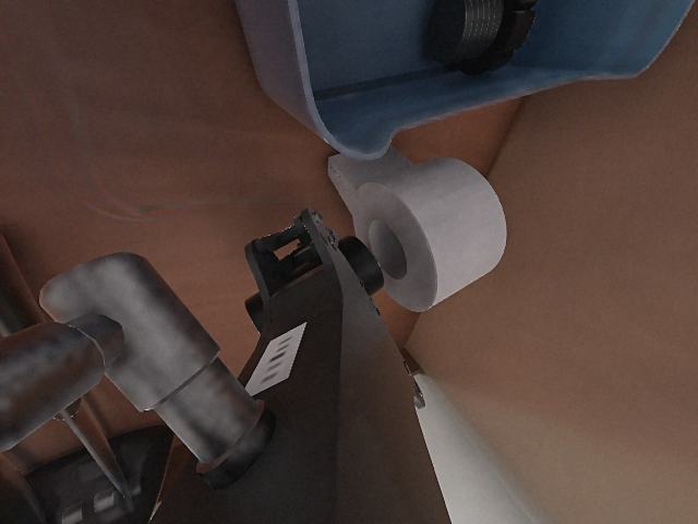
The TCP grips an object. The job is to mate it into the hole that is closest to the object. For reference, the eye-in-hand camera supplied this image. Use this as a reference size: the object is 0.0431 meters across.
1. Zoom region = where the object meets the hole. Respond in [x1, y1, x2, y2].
[320, 190, 440, 310]
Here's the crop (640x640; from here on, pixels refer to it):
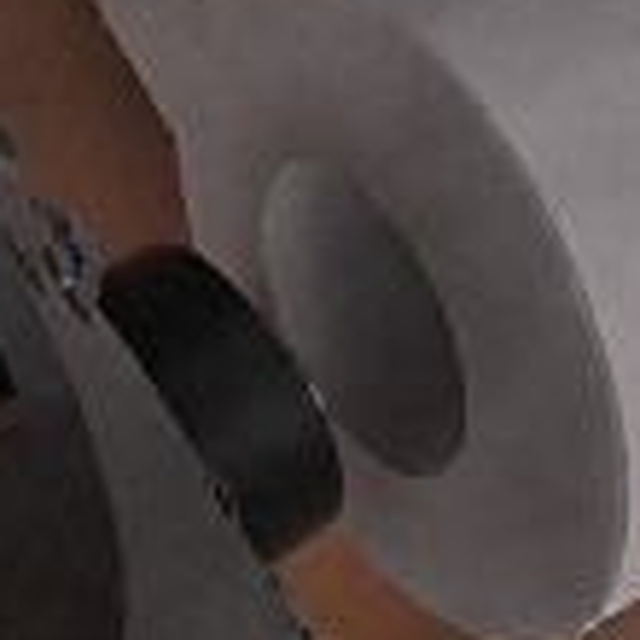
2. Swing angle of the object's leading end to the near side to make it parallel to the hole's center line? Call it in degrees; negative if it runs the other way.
0.5
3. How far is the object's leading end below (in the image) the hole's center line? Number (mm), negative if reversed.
0.3
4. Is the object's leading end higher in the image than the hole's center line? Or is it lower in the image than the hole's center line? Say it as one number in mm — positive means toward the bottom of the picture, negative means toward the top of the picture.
0.3
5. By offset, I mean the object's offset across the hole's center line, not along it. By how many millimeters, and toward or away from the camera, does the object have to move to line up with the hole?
2.9 mm toward the camera.
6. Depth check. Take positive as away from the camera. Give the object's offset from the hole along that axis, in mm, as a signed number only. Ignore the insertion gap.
+2.9
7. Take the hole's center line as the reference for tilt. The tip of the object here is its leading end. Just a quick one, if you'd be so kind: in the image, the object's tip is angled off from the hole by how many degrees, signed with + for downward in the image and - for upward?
-7.4°
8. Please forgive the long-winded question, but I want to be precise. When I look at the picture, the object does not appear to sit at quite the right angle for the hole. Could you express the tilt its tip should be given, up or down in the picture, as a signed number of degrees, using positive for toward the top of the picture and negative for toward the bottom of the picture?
-7.4°
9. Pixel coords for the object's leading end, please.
(234, 385)
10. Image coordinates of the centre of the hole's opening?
(355, 324)
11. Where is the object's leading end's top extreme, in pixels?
(141, 242)
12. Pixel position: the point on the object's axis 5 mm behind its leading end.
(203, 406)
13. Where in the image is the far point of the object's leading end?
(187, 408)
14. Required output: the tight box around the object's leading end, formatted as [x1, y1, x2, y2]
[134, 235, 347, 528]
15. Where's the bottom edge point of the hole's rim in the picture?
(430, 478)
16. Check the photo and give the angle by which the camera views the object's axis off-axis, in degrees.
70.0 degrees
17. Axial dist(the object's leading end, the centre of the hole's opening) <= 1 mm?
No
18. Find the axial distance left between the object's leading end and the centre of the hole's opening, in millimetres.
17.5 mm
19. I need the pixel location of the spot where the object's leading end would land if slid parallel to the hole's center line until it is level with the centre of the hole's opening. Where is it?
(347, 330)
